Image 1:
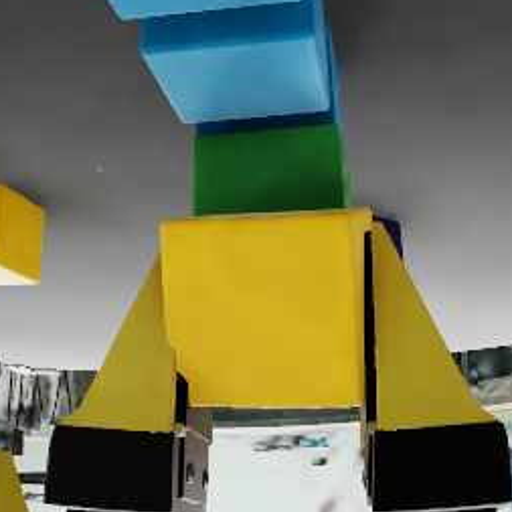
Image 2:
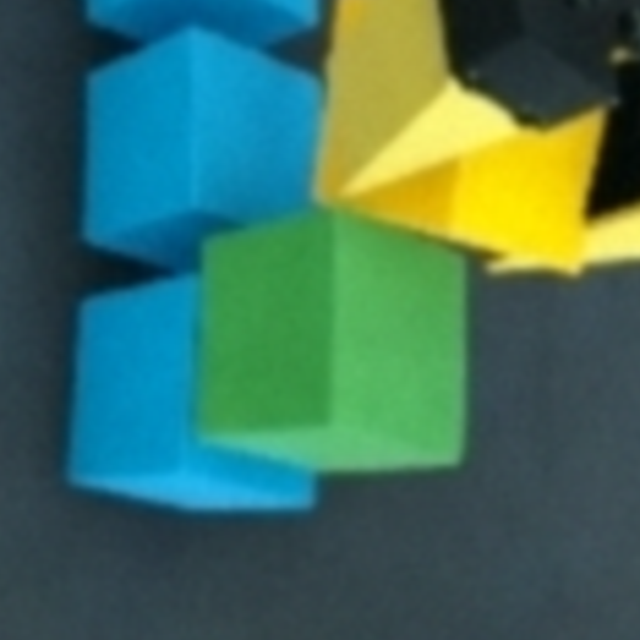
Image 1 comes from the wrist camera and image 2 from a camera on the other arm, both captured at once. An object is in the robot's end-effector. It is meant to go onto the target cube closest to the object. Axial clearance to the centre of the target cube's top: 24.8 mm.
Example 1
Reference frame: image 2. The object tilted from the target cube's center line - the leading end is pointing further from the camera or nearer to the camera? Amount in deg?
11 deg further
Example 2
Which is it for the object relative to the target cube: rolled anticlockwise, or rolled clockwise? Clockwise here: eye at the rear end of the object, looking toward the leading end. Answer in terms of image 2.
Anticlockwise
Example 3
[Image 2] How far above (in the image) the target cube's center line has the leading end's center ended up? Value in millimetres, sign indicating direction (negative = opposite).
-2.8
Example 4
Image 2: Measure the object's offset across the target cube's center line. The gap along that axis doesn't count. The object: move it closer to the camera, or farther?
Closer
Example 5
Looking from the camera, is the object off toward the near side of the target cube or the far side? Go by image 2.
Far side
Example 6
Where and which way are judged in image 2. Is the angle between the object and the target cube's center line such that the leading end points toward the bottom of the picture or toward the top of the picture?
Up
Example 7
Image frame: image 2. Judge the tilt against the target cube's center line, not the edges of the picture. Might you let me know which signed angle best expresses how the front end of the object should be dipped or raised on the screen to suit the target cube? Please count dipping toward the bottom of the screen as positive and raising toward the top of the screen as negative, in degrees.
+16°
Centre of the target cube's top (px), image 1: x=241, y=84
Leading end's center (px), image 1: x=273, y=213
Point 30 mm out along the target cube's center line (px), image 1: x=244, y=244
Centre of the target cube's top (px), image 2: x=263, y=140
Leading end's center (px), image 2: x=394, y=116
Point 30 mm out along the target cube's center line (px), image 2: x=397, y=94
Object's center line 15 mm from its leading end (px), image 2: x=463, y=127
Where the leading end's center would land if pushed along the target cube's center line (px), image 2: x=285, y=152
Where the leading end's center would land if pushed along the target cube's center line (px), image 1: x=269, y=83
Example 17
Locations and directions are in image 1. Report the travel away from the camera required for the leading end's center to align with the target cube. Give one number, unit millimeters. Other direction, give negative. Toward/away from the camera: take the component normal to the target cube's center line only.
0.3
